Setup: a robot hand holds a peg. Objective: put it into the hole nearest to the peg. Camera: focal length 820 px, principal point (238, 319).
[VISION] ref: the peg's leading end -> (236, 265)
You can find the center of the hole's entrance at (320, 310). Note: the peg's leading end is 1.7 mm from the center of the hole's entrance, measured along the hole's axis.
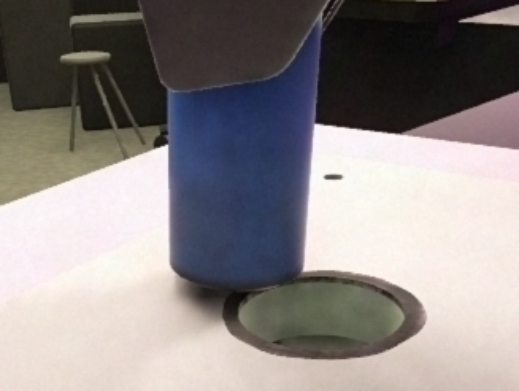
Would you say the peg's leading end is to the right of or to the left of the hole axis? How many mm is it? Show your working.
Bottom at (236, 265), hole at (320, 310)
Gap along the axis ≈ 1.7 mm
Pushed straight in, it lands at (237, 278)
Its miss has a component of 82.9 px to the left
Scale that way ≈ 8.74 px/mm
Offset = 82.9 / 8.74 = 9.5 mm
Answer: 9.5 mm left
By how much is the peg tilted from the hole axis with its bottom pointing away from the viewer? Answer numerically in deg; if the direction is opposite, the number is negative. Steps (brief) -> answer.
If it were straight, the peg would be seen about 67° from end-on
It's seen about 67° from end-on
Its top leans 67 - 67 = 0°
Answer: 0
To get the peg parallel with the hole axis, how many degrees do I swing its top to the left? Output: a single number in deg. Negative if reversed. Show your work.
Bottom at (236, 265)
20 mm back along its center line: (242, 93)
If it were straight, that would be at (230, 93)
The difference has a component of 11.8 px to the right
At about 9.28 px/mm, that's 11.8 / 9.28 = 1.3 mm
Its top leans asin(1.3 / 20) = 4° that way, so its bottom points to the left
Answer: 4
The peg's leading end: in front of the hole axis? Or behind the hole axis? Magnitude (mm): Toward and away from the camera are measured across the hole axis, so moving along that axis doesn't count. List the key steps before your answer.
Bottom at (236, 265), hole at (320, 310)
Gap along the axis ≈ 1.7 mm
Pushed straight in, it lands at (237, 278)
Its miss has a component of 32.6 px away from the viewer
Scale that way ≈ 3.71 px/mm
Offset = 32.6 / 3.71 = 8.8 mm
Answer: 8.8 mm behind
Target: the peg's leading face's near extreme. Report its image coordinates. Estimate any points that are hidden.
(233, 293)
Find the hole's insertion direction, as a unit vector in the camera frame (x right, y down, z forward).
[0.03, 0.89, 0.45]
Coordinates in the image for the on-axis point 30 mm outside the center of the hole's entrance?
(324, 20)
